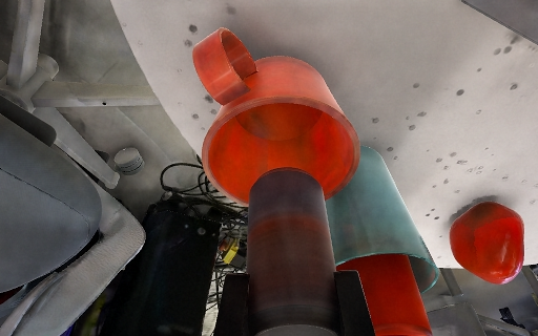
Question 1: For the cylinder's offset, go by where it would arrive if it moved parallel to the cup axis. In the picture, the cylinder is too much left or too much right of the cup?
Too much right
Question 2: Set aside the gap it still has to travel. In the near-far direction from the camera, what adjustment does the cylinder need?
Move it nearer the camera.
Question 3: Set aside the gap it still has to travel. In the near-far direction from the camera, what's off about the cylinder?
It's too far from the camera.
